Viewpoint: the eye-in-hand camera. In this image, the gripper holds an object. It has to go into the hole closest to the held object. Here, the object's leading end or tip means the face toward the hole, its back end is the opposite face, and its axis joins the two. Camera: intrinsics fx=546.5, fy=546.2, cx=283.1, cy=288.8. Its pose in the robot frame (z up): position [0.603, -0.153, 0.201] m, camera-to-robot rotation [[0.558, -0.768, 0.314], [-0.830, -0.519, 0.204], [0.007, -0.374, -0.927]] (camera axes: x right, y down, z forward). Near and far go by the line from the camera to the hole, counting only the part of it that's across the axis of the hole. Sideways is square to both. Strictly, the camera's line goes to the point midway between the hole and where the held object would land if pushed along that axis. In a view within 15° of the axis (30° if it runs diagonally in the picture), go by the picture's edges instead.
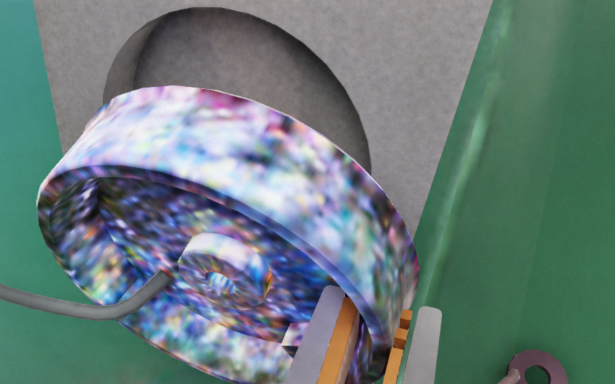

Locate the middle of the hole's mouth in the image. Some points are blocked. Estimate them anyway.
(229, 163)
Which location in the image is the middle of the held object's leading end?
(247, 232)
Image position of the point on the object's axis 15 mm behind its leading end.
(217, 286)
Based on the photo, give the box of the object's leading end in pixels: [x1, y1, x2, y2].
[93, 81, 415, 329]
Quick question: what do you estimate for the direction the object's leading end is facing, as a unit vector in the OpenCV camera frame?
[0.36, -0.78, 0.50]
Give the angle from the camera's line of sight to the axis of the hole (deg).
37
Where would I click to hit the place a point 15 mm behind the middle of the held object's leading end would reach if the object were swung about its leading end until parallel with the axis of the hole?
(218, 274)
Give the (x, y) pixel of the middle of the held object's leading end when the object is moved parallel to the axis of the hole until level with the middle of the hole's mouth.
(300, 155)
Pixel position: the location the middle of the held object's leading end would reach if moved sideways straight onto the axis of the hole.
(166, 236)
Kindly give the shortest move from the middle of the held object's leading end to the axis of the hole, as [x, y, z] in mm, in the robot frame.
[-8.0, 17.9, -8.6]
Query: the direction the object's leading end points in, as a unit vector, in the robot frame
[0.96, 0.21, -0.17]
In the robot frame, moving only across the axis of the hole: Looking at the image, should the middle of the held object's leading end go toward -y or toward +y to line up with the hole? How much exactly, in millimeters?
18 mm +y
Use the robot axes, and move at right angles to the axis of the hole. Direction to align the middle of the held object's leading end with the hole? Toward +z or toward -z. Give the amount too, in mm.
9 mm -z
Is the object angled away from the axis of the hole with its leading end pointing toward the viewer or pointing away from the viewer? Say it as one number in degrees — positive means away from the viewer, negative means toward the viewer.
-14
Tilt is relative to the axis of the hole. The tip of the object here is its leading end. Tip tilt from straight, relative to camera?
14° toward the camera.
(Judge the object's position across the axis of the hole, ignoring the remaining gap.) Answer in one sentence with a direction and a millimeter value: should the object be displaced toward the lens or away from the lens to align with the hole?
It should be displaced 17 mm away from the lens.
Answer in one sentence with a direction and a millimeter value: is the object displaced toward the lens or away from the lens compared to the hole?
It is displaced 17 mm toward the lens.
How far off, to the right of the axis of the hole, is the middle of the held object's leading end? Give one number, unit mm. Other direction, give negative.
13
